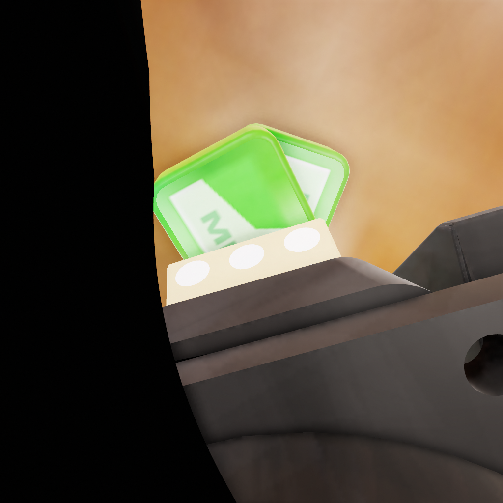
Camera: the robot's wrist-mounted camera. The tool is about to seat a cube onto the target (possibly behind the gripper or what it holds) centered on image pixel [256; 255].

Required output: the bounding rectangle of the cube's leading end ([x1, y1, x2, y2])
[166, 214, 345, 358]

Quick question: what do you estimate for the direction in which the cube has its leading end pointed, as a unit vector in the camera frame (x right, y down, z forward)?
[-0.13, -0.61, 0.78]

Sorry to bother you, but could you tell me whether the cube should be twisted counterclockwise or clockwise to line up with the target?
Counterclockwise

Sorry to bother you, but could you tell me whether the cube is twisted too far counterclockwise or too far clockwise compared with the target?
Clockwise

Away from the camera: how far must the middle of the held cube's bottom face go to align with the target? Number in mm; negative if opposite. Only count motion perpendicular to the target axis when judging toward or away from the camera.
-11.7

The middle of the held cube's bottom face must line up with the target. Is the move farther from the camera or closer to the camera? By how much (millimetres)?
11.7 mm closer

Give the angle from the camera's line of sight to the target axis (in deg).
21

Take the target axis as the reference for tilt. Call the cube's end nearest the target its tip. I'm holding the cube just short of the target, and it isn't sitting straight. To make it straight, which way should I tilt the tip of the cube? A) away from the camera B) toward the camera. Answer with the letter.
A

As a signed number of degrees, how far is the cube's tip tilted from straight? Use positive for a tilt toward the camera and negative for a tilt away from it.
+18°

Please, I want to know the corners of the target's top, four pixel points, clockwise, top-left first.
x=140, y=192, x=267, y=123, x=358, y=309, x=247, y=363

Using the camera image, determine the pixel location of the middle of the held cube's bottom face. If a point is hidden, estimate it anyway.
x=263, y=294
